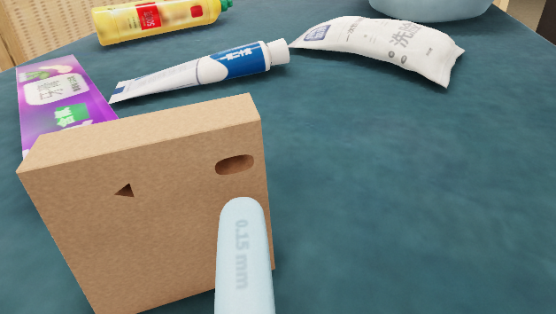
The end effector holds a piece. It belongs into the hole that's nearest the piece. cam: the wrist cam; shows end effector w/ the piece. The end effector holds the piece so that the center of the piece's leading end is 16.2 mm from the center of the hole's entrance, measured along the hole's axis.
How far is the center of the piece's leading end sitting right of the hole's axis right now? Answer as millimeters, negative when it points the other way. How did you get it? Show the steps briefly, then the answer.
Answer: Leading end at (241, 198), hole at (234, 164)
Gap along the axis ≈ 16.2 mm
Pushed straight in, it lands at (234, 166)
Its miss has a component of 1.0 px left
Scale that way ≈ 2.53 px/mm
Offset = 1.0 / 2.53 = 0.4 mm
Answer: -0.4
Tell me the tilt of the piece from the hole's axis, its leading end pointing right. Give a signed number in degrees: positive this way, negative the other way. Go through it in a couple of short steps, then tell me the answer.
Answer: Leading end at (241, 198)
30 mm back along its center line: (242, 292)
If it were straight, that would be at (264, 288)
The difference has a component of 22.8 px left
At about 3.88 px/mm, that's 22.8 / 3.88 = 5.9 mm
Its tail end leans asin(5.9 / 30) = 11° that way, so its leading end points right
Answer: 11
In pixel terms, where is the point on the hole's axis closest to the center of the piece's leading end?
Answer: (242, 196)
